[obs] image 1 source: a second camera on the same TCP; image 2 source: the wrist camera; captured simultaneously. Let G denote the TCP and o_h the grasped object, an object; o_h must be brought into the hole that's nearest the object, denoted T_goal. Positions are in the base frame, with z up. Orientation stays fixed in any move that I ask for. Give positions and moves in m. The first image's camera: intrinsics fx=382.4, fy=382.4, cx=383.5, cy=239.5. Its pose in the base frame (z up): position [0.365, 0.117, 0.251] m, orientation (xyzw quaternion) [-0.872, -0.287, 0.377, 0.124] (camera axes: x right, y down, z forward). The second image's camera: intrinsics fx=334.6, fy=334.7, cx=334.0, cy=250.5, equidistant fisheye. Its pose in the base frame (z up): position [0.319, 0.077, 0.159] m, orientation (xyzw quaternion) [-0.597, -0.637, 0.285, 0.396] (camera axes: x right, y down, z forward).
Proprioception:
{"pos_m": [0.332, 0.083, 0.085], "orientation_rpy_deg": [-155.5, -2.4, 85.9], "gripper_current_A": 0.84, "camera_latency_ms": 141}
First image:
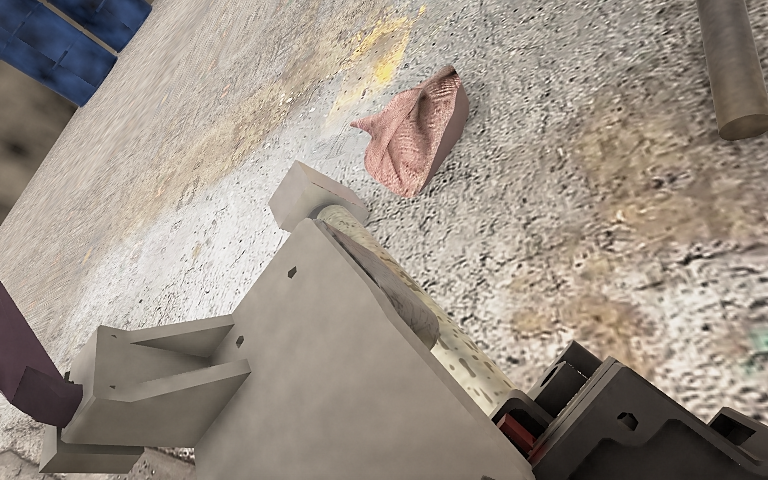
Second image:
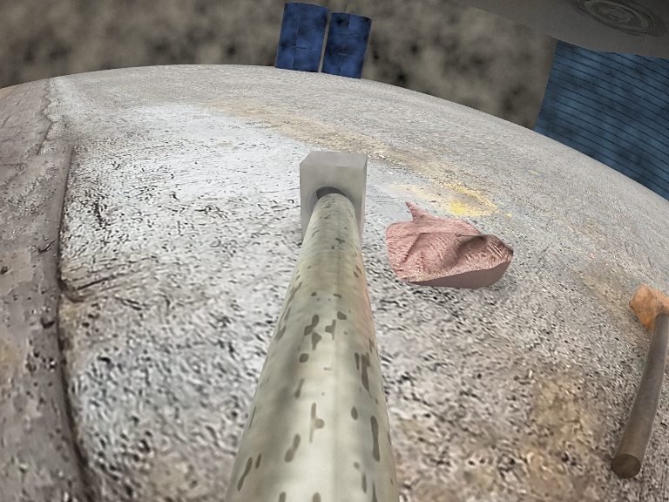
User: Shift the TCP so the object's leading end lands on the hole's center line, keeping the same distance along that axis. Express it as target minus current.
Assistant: [-0.001, -0.006, 0.001]
